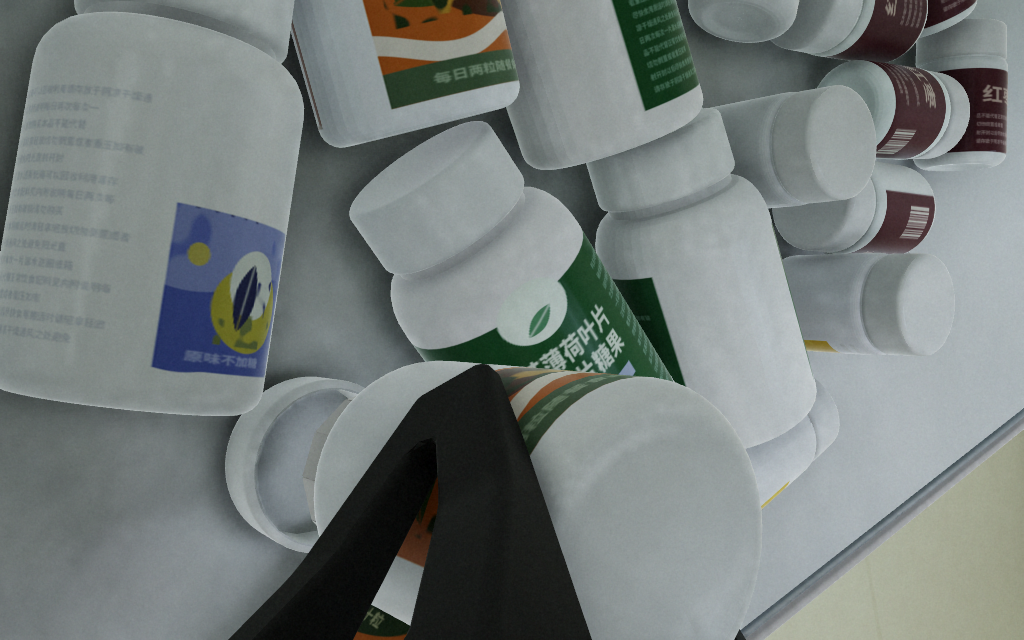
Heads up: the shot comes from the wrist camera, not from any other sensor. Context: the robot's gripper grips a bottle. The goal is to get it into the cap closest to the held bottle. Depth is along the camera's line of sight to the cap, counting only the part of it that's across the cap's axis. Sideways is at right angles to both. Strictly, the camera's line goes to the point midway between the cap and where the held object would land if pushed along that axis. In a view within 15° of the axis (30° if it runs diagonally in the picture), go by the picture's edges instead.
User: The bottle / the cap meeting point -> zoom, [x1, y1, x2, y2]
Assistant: [150, 20, 770, 640]
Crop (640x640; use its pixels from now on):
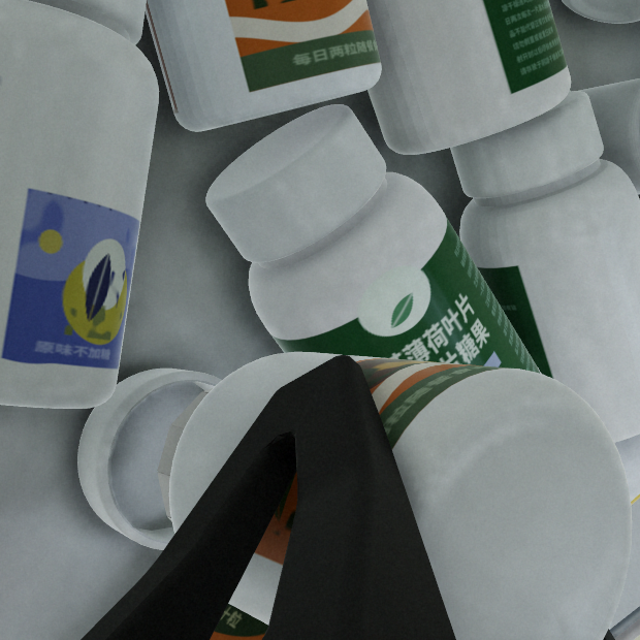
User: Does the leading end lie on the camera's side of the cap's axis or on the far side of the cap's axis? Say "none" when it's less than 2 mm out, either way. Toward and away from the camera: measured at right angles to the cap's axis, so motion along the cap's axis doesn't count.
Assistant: camera's side
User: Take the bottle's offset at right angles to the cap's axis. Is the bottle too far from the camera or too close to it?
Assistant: Too close to the camera, by 2.9 mm.
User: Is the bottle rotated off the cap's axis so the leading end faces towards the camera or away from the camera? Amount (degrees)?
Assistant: 1 degree away
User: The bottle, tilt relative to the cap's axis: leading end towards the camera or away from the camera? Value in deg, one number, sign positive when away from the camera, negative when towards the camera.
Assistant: 1
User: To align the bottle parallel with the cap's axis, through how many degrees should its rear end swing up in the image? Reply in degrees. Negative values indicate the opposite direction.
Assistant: -1
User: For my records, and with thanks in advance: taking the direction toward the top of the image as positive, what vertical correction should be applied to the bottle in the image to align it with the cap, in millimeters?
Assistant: -2.5 mm
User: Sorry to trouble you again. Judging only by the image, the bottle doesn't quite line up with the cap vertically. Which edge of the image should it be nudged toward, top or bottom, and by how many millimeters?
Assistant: Bottom, 2.5 mm
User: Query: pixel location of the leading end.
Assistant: (238,466)
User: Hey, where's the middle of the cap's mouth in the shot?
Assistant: (186,461)
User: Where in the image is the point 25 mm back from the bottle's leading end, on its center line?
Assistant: (305,485)
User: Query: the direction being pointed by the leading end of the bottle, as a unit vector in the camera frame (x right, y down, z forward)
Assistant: [-0.58, -0.01, 0.81]
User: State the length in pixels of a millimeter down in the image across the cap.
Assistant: 4.6
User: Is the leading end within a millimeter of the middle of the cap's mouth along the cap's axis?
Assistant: no
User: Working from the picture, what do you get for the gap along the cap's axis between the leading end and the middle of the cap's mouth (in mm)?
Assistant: 26.8
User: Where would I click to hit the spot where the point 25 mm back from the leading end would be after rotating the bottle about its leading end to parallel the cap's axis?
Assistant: (306,488)
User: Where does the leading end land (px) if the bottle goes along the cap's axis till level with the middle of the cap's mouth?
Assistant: (179,447)
